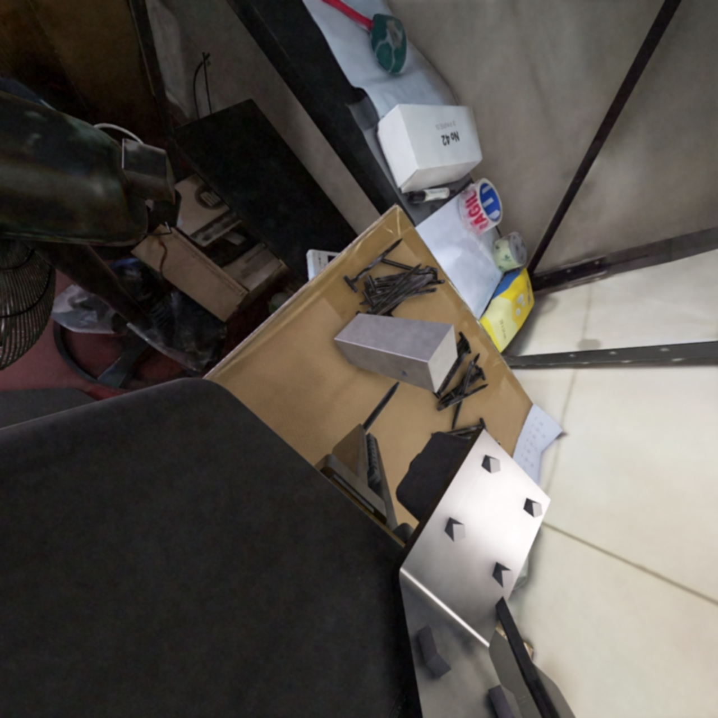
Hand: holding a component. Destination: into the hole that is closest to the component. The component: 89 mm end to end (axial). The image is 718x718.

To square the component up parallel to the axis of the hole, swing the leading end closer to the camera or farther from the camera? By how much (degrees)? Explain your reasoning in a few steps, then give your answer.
If it were straight, the component would be seen about 64° from end-on
It's seen about 62° from end-on
Its rear end leans 64 - 62 = 2° closer to the camera, so its leading end points farther from the camera
=> 2° closer
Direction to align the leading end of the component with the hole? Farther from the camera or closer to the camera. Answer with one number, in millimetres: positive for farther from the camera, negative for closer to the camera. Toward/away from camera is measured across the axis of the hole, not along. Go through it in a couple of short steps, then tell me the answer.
Leading end at [398, 382], hole at [403, 373]
Gap along the axis ≈ 5.9 mm
Pushed straight in, it lands at [402, 376]
Its miss has a component of 2.7 px farther from the camera
Scale that way ≈ 0.64 px/mm
Offset = 2.7 / 0.64 = 4.2 mm
=> -4.2
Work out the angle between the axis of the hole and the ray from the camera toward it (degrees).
61
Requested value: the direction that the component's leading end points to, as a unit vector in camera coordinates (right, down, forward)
[0.61, -0.67, 0.43]
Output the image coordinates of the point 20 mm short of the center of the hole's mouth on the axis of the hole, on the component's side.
[388, 394]
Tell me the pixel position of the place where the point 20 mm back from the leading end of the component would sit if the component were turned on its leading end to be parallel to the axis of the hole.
[384, 403]
